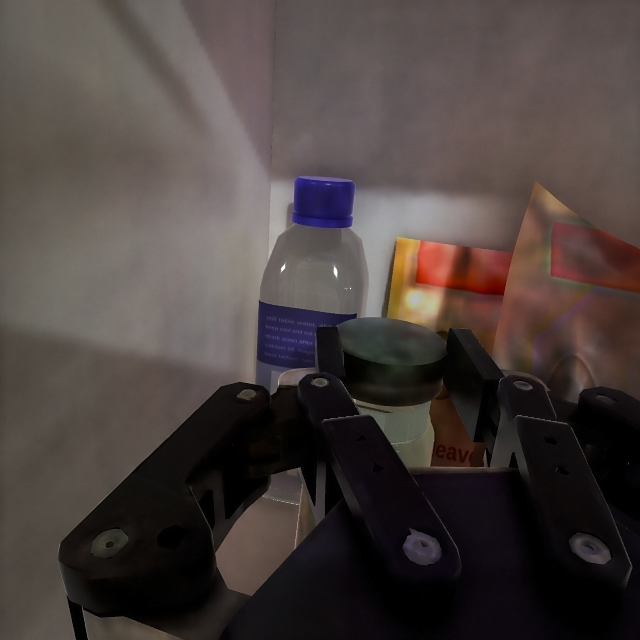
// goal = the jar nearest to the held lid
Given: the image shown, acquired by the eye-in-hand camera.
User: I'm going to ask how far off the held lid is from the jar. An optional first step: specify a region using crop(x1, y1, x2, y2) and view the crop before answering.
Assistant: crop(300, 300, 490, 490)
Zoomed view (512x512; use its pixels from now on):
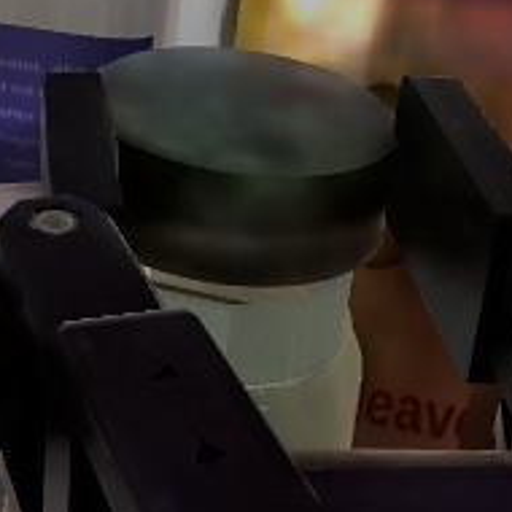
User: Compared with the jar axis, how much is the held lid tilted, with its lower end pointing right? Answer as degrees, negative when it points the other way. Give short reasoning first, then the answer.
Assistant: Lower end at (223, 205)
10 mm back along its center line: (232, 140)
If it were straight, that would be at (231, 141)
The difference has a component of 0.5 px right
At about 7.32 px/mm, that's 0.5 / 7.32 = 0.1 mm
Its upper end leans asin(0.1 / 10) = 1° that way, so its lower end points left
Answer: -1
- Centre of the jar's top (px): (219, 237)
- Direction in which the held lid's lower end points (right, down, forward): [-0.08, 0.94, 0.34]
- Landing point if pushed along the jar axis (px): (218, 243)
